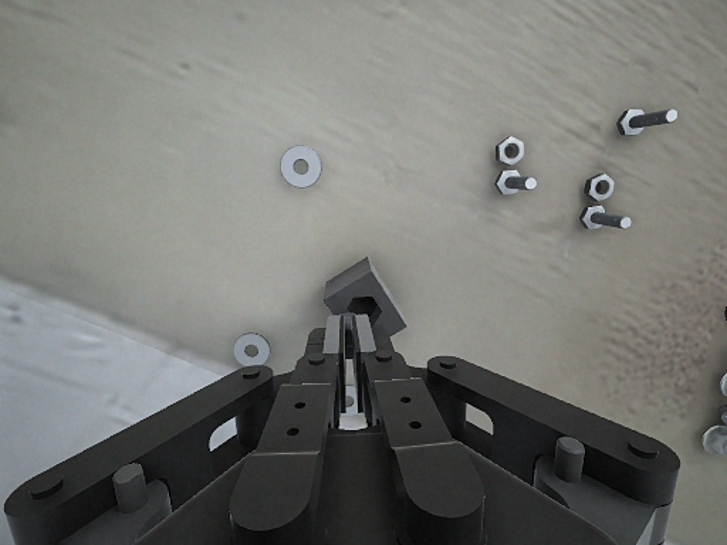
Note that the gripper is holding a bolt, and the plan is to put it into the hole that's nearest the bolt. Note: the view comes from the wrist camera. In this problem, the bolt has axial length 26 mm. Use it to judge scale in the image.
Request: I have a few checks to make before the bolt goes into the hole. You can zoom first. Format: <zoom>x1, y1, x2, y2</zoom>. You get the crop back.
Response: <zoom>260, 250, 410, 400</zoom>
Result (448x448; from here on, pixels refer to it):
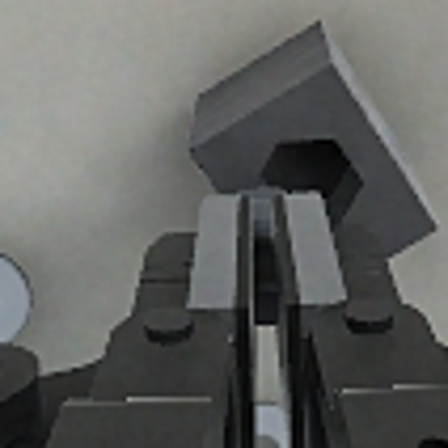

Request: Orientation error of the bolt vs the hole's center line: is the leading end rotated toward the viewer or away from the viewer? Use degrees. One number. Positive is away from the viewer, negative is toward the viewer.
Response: -1

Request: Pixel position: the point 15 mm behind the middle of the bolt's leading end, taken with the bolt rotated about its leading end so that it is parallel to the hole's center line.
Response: (263, 266)

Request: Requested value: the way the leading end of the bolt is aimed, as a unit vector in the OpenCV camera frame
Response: [-0.06, -0.26, 0.96]

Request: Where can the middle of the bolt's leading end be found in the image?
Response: (262, 224)

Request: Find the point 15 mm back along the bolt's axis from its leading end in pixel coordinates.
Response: (264, 268)

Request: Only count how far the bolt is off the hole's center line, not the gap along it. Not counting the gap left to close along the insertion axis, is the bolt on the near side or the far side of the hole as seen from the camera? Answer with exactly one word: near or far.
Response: far

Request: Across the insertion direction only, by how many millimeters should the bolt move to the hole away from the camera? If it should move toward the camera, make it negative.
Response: -3 mm

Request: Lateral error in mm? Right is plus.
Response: -7 mm

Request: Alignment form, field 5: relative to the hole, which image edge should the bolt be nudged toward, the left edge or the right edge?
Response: Right edge

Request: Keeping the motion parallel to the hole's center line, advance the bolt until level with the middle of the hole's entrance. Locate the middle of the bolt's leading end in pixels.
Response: (261, 206)

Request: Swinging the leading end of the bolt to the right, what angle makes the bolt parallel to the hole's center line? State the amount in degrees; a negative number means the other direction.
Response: 0

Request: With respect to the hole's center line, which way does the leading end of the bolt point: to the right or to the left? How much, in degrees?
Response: 0 deg

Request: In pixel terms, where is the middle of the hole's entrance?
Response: (307, 186)
